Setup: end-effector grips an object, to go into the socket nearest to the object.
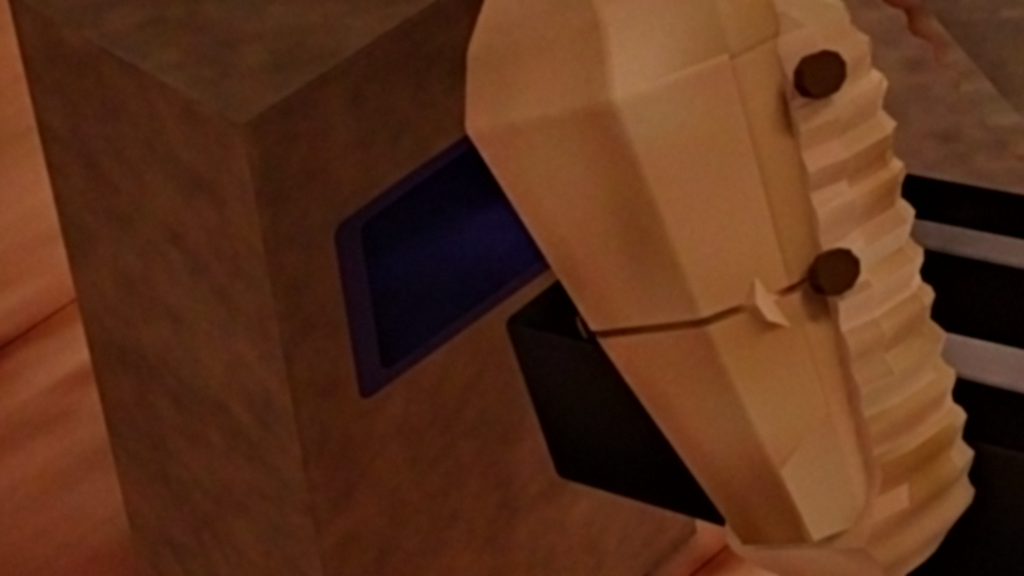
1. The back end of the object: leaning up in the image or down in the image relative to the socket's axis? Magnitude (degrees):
up, 11°
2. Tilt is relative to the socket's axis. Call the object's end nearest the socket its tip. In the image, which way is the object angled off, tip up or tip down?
Tip down
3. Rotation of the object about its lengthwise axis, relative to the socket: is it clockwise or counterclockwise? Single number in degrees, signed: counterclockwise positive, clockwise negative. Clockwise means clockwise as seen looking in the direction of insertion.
1
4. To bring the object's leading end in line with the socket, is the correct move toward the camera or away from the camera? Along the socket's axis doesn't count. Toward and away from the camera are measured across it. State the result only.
toward
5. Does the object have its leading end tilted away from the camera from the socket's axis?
yes
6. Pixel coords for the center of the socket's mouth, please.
(495,212)
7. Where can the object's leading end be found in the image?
(645,306)
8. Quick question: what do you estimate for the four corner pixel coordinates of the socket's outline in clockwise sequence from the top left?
(358,223), (607,54), (620,203), (382,373)
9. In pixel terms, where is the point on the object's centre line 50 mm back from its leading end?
(888,364)
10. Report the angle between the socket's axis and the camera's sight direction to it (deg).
53°
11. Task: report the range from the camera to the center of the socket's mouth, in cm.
53.3 cm
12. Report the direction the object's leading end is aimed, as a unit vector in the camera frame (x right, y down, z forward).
[-0.67, -0.16, 0.72]
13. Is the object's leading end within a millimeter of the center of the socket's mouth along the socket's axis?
no
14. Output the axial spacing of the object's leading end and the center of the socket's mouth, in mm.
33.4 mm
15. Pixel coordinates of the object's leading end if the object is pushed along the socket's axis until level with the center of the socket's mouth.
(494,223)
